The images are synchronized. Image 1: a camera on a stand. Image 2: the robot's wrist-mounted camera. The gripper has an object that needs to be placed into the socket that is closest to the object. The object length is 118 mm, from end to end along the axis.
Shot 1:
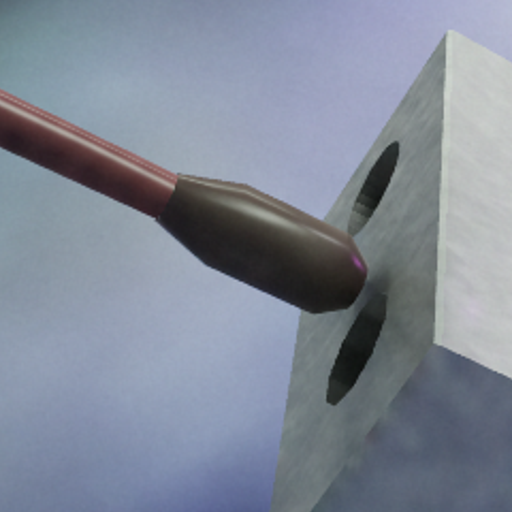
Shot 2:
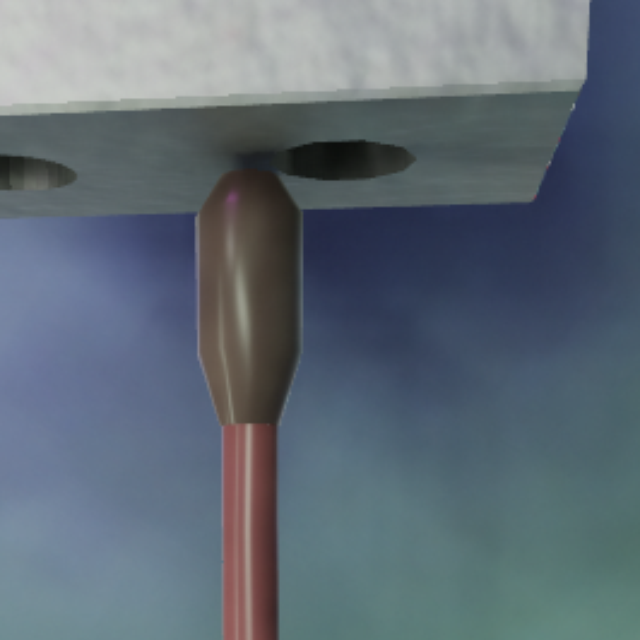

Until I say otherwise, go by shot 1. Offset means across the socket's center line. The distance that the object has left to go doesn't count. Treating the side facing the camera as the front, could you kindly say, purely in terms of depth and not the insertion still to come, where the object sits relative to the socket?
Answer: Behind it

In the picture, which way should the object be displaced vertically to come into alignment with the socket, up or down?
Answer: Down

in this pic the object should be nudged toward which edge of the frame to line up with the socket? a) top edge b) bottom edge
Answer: b
